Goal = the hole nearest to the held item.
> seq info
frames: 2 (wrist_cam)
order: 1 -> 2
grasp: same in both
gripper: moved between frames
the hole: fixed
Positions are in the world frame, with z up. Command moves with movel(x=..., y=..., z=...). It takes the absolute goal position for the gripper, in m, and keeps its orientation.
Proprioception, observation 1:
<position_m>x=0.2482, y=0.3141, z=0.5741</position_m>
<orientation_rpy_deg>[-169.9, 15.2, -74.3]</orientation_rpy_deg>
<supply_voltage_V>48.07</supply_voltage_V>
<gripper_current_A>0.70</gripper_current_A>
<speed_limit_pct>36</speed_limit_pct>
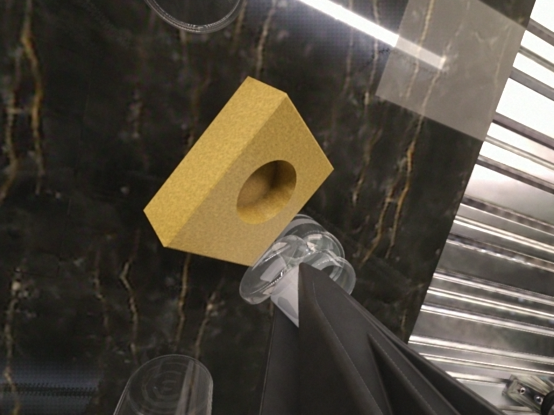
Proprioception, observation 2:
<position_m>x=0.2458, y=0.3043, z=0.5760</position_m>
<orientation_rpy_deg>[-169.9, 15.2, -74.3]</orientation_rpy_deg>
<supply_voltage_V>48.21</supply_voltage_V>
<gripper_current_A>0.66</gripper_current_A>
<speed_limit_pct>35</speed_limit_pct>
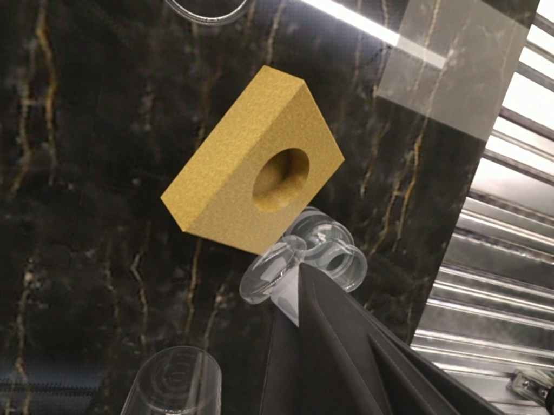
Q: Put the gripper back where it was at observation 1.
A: movel(x=0.2482, y=0.3141, z=0.5741)

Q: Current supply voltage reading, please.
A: 48.21 V
